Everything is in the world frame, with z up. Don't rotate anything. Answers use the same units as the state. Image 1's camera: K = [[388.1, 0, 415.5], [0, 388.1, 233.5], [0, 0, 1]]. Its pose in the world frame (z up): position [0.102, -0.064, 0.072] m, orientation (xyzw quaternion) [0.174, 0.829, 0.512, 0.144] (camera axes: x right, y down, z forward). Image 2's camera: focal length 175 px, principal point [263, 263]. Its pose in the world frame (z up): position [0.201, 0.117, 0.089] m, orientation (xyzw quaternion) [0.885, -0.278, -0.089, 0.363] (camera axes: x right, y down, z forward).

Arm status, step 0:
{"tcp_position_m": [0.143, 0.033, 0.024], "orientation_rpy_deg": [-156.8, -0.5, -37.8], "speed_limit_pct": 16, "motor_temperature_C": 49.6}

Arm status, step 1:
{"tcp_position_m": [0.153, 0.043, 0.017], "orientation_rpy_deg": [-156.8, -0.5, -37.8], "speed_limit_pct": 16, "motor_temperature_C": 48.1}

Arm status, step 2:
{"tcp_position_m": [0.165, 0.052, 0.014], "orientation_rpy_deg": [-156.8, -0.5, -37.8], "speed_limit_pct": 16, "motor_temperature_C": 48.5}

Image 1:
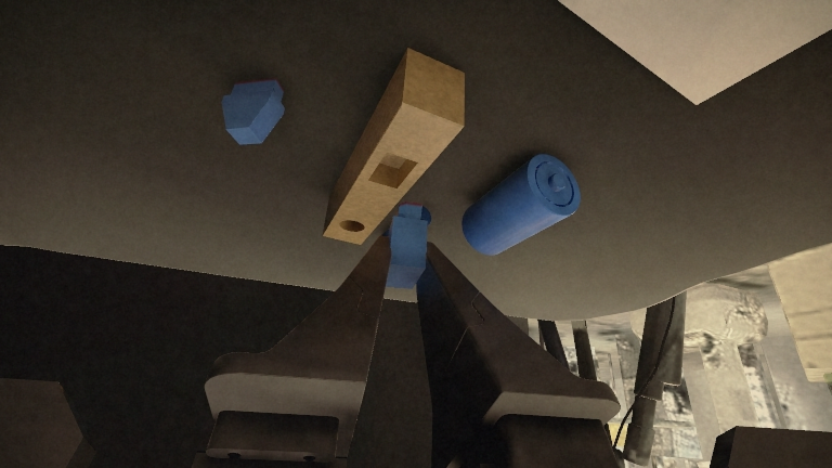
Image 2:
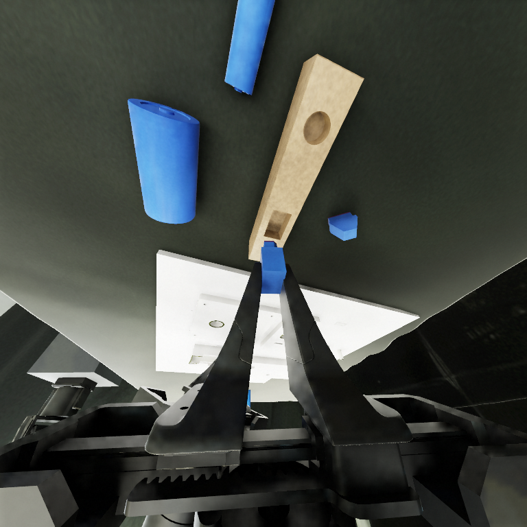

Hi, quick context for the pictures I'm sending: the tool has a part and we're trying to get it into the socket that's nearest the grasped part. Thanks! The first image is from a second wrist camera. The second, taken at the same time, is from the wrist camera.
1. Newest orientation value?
[-156.8, -0.5, -37.8]
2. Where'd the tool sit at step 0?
[0.143, 0.033, 0.024]
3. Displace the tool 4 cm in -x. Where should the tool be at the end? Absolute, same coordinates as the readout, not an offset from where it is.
[0.125, 0.052, 0.014]
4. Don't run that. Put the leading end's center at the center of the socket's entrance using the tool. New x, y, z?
[0.174, 0.052, -0.008]
